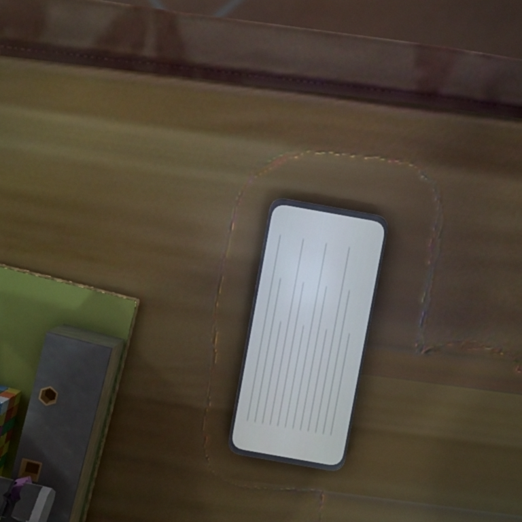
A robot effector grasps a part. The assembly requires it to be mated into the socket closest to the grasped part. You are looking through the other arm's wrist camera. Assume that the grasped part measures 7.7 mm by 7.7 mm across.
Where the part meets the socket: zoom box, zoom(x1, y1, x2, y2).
zoom(10, 422, 110, 522)
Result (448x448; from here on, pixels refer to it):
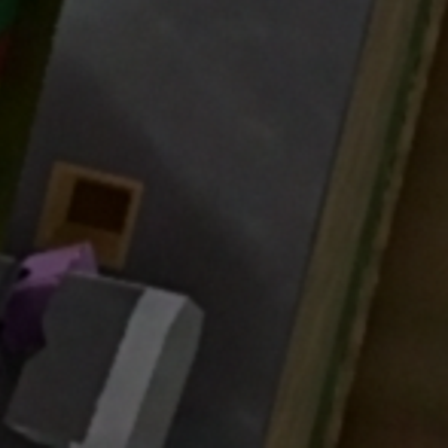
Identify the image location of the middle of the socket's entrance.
(88, 215)
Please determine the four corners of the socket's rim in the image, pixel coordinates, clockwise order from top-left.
(61, 171), (133, 189), (115, 259), (44, 241)
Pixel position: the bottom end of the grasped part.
(67, 278)
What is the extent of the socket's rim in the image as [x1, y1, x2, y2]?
[44, 171, 133, 259]
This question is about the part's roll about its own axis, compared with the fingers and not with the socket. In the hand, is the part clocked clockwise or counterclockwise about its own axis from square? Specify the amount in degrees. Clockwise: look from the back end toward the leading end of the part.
Counterclockwise, 28°
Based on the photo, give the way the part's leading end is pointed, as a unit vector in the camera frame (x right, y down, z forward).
[-0.01, -0.05, 1.00]
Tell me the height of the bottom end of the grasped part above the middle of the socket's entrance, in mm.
14 mm
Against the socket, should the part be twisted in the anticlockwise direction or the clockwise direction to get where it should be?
clockwise
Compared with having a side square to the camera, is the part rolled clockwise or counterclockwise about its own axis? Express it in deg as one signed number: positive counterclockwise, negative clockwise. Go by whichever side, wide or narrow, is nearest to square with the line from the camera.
-34
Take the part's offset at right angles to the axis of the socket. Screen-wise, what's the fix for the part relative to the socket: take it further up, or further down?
Take it further up on the screen.
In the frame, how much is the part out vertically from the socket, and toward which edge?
2 mm, toward the bottom edge
